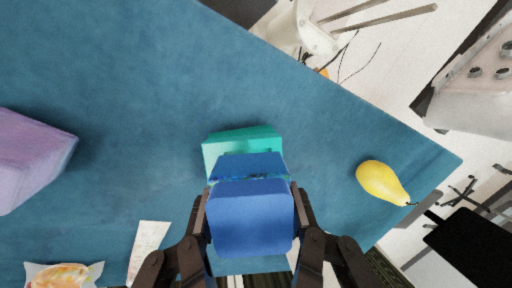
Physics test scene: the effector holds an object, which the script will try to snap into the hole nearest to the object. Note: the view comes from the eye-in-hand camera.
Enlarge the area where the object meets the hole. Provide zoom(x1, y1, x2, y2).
zoom(150, 120, 290, 260)
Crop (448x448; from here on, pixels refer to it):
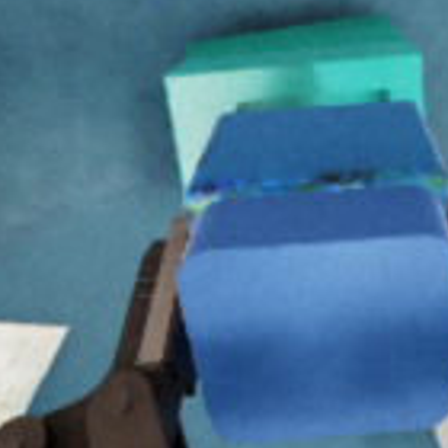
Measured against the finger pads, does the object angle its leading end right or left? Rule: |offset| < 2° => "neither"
neither
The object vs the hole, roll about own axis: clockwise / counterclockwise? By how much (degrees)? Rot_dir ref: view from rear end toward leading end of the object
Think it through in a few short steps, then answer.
Across its leading end, its midline runs from [230, 198] to [418, 184]
Matched to the hole, that would run from [230, 199] to [418, 183]
So it's rolled about 1° clockwise
=> Clockwise, 1°
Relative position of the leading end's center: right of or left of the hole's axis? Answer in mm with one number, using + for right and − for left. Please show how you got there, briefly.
Leading end at [324, 191], hole at [320, 168]
Gap along the axis ≈ 40.0 mm
Pushed straight in, it lands at [322, 147]
Its miss has a component of 2.9 px right
Scale that way ≈ 2.36 px/mm
Offset = 2.9 / 2.36 = 1.2 mm
=> 1.2
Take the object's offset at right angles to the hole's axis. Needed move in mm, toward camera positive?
-9.3 mm
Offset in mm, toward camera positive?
9.3 mm
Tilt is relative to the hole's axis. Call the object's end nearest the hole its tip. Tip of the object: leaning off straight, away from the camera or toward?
Toward
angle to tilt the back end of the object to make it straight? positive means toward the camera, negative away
+8°
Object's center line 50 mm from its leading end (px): [325, 310]
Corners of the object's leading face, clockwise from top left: [215, 113], [418, 98], [418, 258], [242, 271]
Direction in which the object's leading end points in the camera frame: [-0.04, -0.37, 0.93]
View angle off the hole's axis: 24°
